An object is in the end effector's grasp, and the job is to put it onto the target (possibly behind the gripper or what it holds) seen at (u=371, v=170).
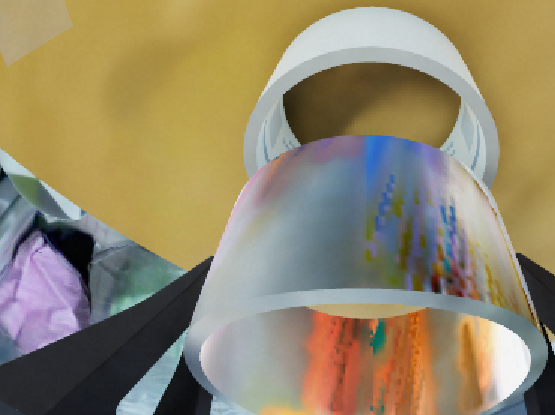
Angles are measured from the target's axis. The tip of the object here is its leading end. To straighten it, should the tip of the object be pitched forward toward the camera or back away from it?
The tip should be pitched forward toward the camera.
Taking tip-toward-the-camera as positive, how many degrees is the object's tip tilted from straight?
-2 degrees
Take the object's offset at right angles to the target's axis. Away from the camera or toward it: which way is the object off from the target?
away
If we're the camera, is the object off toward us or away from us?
away from us
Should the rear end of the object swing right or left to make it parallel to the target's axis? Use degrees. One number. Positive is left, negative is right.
0
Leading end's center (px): [366, 251]
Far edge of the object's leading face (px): [365, 324]
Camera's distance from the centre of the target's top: 13.1 cm
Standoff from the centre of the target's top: 21.9 mm
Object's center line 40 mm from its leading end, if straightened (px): [364, 369]
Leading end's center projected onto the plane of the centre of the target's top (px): [366, 204]
